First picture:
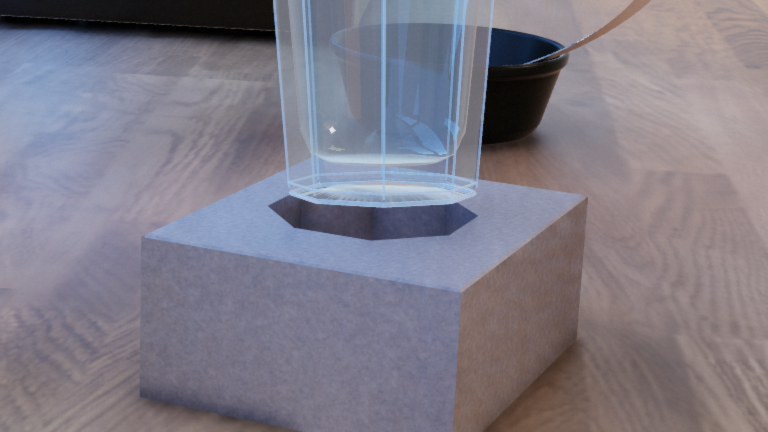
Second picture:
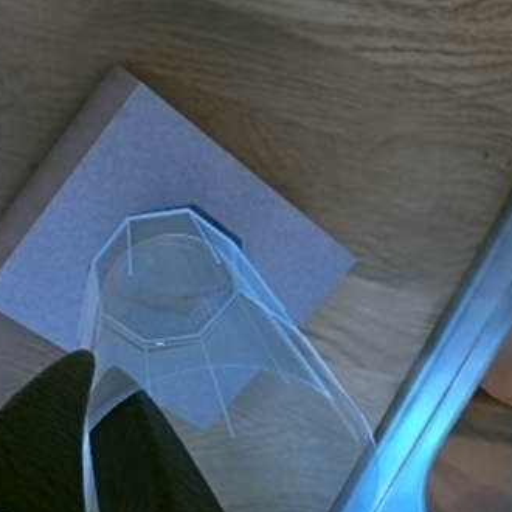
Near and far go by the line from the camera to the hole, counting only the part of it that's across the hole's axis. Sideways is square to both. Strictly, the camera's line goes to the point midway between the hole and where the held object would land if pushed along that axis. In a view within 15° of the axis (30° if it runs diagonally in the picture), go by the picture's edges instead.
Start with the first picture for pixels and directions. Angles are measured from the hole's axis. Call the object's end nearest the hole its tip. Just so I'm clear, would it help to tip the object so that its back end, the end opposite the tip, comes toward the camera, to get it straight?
Yes

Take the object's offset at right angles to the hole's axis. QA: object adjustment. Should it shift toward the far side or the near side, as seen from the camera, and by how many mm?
Near side, 4 mm

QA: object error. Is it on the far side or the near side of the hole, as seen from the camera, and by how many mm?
Far side, 4 mm

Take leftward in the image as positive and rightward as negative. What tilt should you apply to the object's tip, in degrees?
2°

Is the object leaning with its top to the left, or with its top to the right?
Top to the left

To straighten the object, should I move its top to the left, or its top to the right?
Top to the right

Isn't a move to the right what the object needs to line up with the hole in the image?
No
